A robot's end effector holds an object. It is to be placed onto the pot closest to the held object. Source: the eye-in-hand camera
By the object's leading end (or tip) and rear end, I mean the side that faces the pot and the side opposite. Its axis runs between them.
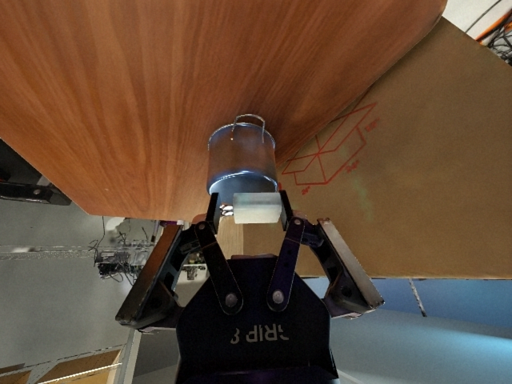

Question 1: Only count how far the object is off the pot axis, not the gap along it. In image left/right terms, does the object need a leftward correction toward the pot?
Yes
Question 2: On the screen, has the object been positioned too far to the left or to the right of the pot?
It has been positioned too far to the right.
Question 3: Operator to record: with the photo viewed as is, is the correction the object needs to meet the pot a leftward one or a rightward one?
Leftward
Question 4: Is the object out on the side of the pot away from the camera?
No
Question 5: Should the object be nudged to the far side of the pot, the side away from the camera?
Yes
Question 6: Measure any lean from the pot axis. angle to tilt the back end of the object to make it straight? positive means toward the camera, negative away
-7°
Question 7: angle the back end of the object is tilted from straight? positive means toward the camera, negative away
+7°
